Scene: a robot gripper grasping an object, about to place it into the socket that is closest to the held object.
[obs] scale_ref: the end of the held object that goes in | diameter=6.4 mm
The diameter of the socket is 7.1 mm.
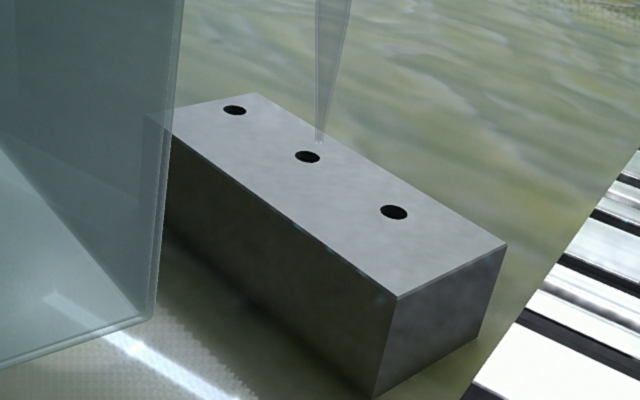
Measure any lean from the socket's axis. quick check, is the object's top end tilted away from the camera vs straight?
no
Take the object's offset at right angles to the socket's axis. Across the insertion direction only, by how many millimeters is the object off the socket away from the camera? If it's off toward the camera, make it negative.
-6.2 mm
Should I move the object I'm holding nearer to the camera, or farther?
I should move it farther.
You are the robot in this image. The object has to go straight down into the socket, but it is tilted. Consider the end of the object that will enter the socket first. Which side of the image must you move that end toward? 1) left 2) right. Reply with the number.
1
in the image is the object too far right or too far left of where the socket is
too far right
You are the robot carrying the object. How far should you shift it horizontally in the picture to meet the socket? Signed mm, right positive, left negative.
-2.4 mm
